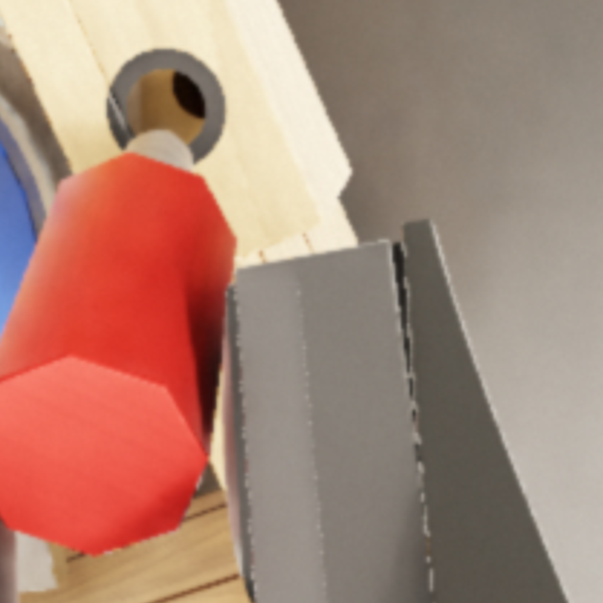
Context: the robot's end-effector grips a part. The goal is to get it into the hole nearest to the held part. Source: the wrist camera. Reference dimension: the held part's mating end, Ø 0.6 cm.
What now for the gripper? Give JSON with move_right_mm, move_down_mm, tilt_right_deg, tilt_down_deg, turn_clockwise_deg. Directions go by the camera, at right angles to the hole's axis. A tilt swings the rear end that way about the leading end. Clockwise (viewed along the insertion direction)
{"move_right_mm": -0.4, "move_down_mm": -2.6, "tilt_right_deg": -6, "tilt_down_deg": -15, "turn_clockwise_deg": 0}
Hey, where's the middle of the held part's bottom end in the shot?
(162, 144)
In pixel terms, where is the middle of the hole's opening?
(165, 110)
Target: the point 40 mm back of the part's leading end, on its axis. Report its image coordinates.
(96, 403)
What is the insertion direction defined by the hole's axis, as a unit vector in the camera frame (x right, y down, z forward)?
[0.24, -0.24, 0.94]
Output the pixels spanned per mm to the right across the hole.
11.0
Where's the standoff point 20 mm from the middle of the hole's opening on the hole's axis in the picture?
(108, 145)
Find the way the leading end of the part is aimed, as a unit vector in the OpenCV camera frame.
[0.13, -0.49, 0.86]
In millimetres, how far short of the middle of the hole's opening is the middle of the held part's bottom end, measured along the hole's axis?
Can't tell exactly when looking along the axis: about 0 to 14 mm. A look from the side would help.
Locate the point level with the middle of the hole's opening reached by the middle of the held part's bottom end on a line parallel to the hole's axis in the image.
(169, 139)
